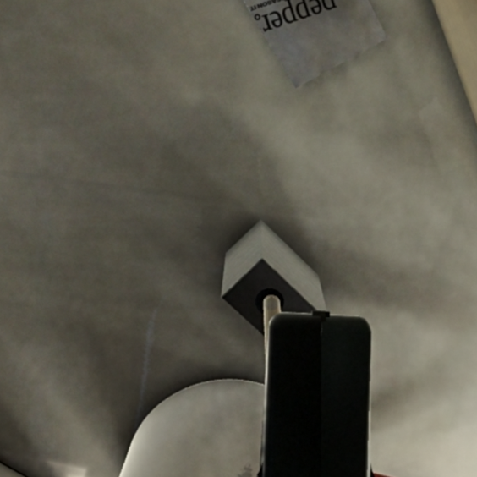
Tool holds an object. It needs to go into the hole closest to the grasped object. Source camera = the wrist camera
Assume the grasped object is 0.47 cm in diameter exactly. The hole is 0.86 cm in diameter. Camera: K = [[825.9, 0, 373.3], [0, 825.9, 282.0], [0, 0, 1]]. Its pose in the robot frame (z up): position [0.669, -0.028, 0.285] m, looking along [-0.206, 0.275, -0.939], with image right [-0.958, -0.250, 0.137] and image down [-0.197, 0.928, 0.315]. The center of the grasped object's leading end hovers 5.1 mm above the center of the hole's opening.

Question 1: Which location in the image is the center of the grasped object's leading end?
(271,301)
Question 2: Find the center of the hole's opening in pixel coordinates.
(269,301)
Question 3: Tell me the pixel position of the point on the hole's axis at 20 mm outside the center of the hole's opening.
(271,325)
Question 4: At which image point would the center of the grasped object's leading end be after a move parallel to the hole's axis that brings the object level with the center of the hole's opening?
(271,295)
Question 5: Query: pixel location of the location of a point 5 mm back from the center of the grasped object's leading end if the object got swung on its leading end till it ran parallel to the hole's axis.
(271,307)
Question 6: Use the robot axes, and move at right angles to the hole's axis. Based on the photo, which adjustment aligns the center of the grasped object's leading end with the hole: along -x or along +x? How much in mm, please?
0 mm
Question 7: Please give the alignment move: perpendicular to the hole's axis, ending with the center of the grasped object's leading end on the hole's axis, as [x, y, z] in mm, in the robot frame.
[0.0, 2.0, 0.0]
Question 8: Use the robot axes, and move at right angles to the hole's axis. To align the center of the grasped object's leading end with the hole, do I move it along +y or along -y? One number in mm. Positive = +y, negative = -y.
+2
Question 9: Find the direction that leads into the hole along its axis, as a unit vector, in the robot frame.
[0.00, 0.00, -1.00]
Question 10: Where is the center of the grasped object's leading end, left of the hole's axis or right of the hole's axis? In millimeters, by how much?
right, 1 mm
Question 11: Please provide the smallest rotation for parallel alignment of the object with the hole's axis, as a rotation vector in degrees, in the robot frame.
[1, 0, 0]
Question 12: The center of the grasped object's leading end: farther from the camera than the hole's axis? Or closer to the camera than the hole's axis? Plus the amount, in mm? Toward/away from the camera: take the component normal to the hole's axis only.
closer, 2 mm
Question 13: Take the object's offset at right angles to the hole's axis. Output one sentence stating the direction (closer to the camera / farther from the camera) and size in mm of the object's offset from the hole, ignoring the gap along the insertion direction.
The object is 2 mm closer to the camera.
